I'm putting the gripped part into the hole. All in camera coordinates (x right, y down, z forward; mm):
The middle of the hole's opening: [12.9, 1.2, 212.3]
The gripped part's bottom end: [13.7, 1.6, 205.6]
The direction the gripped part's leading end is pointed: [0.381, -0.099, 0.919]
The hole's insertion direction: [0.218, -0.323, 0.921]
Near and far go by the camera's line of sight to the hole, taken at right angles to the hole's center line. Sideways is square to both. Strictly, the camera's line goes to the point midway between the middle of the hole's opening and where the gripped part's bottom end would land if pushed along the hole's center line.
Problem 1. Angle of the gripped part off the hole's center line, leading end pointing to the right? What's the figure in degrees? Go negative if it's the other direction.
14
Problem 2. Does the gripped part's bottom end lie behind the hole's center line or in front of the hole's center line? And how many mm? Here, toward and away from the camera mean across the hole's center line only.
2.5 mm in front
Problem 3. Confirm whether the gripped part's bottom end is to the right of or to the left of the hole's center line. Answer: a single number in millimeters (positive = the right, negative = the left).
1.3
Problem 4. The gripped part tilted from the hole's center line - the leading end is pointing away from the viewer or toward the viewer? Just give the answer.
away
